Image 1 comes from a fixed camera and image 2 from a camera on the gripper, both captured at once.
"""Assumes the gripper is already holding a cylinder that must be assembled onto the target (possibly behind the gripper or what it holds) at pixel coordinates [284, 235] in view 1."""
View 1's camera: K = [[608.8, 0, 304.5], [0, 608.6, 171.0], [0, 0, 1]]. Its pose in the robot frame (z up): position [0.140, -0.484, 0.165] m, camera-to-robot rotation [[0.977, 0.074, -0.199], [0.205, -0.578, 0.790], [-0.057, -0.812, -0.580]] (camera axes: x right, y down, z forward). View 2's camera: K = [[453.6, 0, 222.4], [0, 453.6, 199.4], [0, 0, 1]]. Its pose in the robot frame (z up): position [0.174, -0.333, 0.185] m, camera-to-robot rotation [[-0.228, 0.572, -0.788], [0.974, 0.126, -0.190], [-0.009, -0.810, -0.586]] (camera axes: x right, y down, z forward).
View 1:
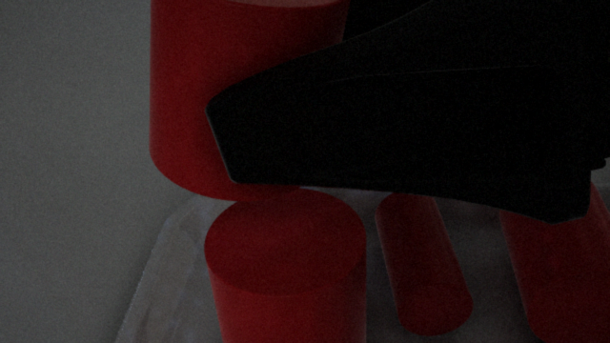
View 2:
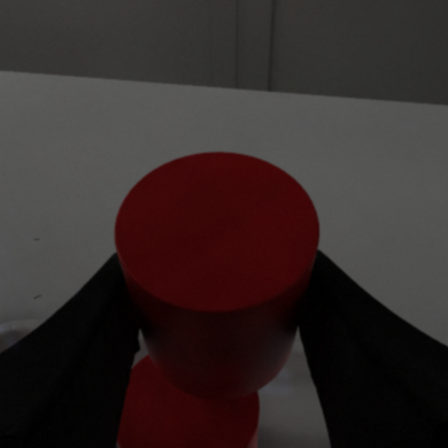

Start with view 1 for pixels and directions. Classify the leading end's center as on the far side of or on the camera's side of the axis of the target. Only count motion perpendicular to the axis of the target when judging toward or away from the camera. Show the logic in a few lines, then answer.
View 1: leading end at [234, 150], target at [284, 235]
View 2: leading end at [219, 323], target at [186, 401]
Let g be the gap along the axis, d the offset away from view 1's camera, and s the offset to the right in view 1
s ≈ -10.6 mm
In view 1 it looks 24.3 mm out along the axis: 0.75 g + 0.66 d + 0.03 s = 24.3
In view 2 it looks 12.2 mm across the axis (right is positive): 1.0 d - 0.05 s = 12.2
Solving: g = 22.6 mm, d = 11.7 mm
Answer: far side
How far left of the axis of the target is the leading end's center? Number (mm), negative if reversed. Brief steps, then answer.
Leading end at [234, 150], target at [284, 235]
Gap along the axis ≈ 22.5 mm
Pushed straight on, it lands at [244, 214]
Its miss has a component of 37.5 px left
Scale that way ≈ 3.53 px/mm
Offset = 37.5 / 3.53 = 10.6 mm
Answer: +10.6
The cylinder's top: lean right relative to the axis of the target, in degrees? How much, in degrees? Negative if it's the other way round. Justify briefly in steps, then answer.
Leading end at [234, 150]
30 mm back along its center line: [245, 47]
If it were straight, that would be at [219, 47]
The difference has a component of 26.1 px right
At about 4.15 px/mm, that's 26.1 / 4.15 = 6.3 mm
Its top leans asin(6.3 / 30) = 12° that way, so its leading end points left
Answer: +12
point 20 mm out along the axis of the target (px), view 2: [182, 362]
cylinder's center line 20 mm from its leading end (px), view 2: [218, 288]
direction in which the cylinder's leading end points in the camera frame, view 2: [0.01, 0.67, 0.74]
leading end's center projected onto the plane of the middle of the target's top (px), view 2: [220, 367]
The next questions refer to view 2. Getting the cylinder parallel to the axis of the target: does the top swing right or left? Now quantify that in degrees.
1° right
